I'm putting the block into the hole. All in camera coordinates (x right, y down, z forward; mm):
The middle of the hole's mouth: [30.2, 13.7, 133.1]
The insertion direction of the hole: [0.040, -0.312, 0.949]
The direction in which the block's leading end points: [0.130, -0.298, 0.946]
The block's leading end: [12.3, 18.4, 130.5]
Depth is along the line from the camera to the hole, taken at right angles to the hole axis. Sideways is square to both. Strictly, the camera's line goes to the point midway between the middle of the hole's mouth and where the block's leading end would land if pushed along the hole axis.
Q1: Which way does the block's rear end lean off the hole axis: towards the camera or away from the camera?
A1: towards
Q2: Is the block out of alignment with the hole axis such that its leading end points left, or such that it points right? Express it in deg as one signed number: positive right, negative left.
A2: 5
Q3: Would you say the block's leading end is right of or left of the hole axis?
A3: left
